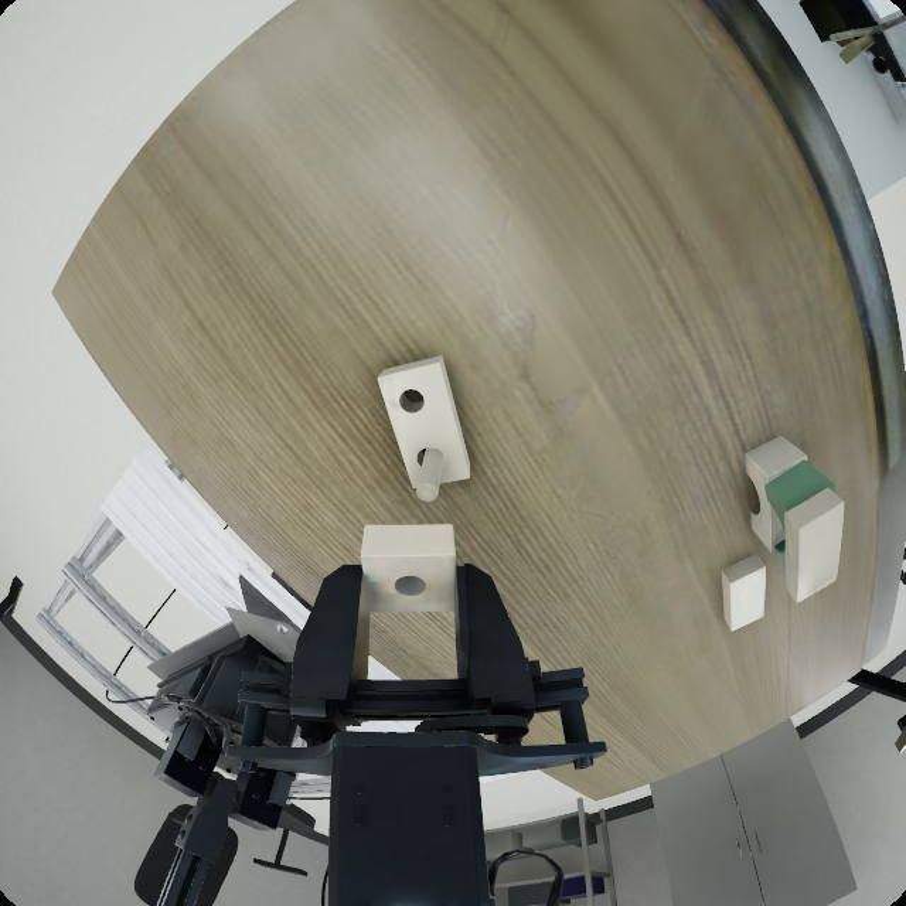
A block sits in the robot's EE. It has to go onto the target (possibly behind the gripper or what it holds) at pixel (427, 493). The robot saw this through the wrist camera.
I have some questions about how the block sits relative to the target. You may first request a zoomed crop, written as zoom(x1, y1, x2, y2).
zoom(320, 440, 510, 630)
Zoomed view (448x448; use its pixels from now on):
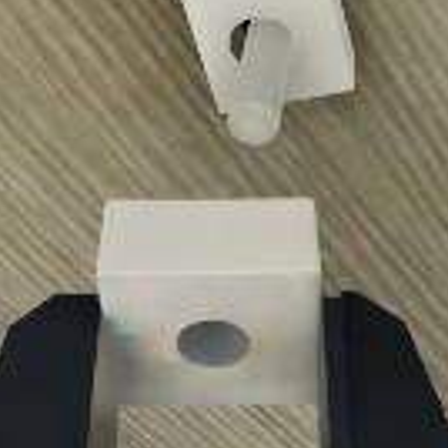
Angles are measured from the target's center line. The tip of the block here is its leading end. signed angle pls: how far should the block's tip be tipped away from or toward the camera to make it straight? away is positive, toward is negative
+5°
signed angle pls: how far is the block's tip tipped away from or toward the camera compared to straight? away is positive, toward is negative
-5°
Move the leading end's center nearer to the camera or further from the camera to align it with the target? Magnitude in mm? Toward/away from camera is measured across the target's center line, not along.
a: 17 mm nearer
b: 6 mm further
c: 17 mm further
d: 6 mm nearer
d
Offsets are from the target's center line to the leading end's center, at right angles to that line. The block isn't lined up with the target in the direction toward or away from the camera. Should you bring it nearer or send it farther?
Nearer
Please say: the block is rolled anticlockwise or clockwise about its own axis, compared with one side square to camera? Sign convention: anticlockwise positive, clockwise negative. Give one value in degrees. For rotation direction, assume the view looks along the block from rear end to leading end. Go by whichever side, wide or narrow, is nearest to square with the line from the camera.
3
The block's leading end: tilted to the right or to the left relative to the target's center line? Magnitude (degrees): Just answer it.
Left, 7°
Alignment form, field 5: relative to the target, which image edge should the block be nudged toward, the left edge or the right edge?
Right edge
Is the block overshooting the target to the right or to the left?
left
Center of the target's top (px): (253, 125)
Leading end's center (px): (214, 269)
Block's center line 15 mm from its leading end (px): (212, 344)
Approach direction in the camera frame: [0.05, -0.43, 0.90]
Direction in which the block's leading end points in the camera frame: [-0.06, -0.53, 0.85]
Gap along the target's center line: 33 mm
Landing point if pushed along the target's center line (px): (237, 151)
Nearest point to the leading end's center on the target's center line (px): (231, 241)
